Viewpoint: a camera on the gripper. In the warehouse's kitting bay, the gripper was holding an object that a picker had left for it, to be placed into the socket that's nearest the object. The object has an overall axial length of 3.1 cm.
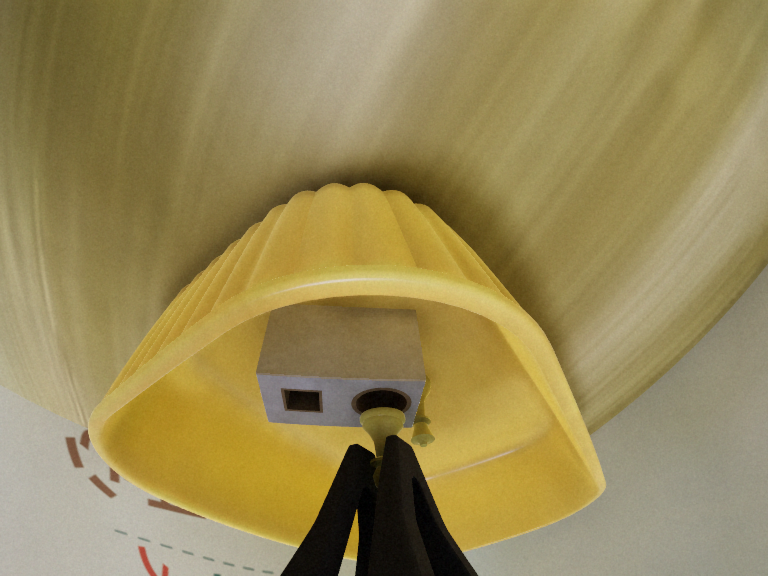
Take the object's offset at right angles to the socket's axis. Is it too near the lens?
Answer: No
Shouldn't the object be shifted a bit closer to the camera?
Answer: Yes
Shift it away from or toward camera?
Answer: Toward
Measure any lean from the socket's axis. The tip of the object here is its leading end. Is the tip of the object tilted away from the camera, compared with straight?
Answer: No
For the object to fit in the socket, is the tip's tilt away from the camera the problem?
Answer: No
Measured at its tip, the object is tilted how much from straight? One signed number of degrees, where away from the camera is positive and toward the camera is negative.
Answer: -5°
